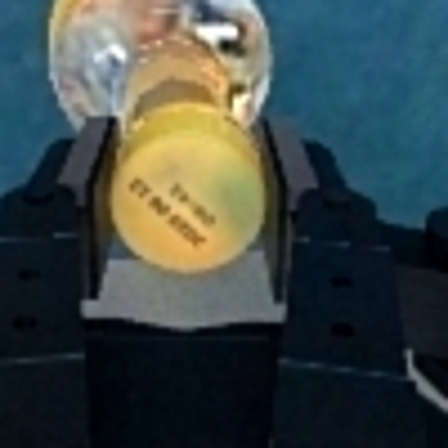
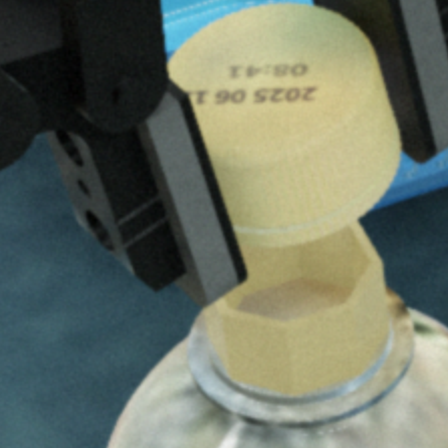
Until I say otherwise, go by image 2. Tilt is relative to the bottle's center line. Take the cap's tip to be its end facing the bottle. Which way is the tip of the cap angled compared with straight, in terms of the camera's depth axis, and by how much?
Away from the camera, 3°
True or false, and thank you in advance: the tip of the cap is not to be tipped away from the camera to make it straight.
True
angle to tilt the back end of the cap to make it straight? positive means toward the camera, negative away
-3°
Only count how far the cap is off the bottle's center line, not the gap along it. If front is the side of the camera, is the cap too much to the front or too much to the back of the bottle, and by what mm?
Too much to the front, 2.2 mm.
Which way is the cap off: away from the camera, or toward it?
toward
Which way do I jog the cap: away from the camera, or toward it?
away
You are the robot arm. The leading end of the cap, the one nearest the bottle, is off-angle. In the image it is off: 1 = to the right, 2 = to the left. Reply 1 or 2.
1
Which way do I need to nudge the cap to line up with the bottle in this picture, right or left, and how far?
Left, 1.8 mm
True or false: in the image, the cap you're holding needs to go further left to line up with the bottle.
True
